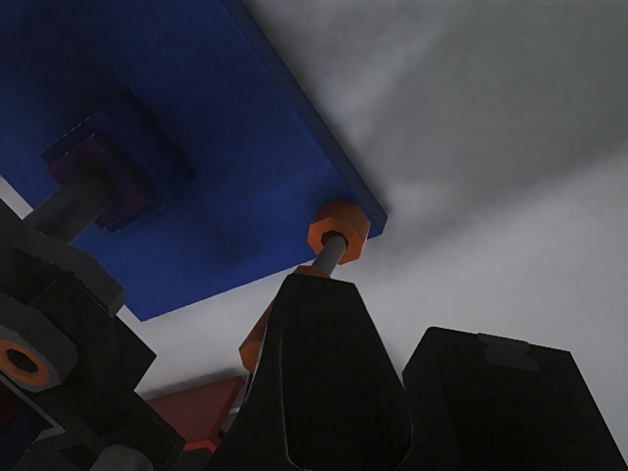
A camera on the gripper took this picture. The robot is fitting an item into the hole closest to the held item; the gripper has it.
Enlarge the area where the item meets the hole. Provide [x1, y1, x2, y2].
[270, 200, 380, 310]
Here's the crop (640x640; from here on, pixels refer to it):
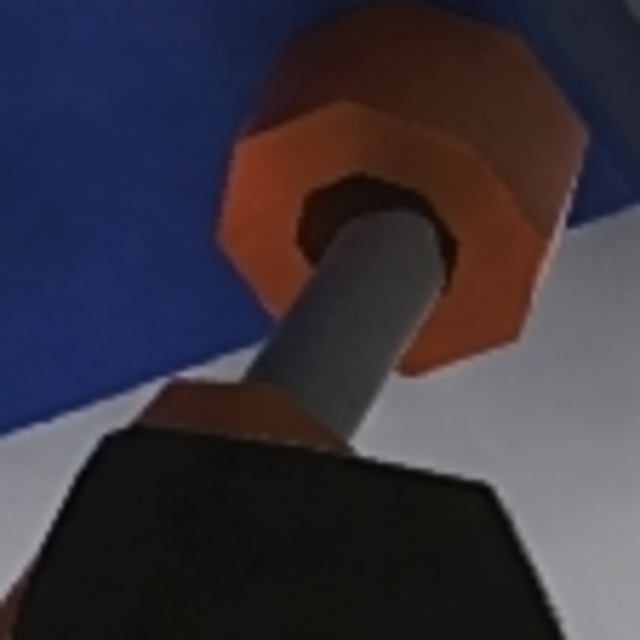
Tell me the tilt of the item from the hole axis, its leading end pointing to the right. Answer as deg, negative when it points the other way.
5
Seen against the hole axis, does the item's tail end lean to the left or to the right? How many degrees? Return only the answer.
5° left
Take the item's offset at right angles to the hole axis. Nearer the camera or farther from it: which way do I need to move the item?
Farther from it.
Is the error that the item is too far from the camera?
No
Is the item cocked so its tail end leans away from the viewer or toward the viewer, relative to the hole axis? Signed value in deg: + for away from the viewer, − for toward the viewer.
-6
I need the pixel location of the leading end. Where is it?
(408, 232)
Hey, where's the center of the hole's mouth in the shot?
(376, 243)
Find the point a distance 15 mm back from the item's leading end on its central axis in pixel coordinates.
(327, 361)
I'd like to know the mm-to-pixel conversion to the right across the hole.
16.3
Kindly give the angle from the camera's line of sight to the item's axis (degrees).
35
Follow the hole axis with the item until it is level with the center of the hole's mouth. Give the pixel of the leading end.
(421, 204)
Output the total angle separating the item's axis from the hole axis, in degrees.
8
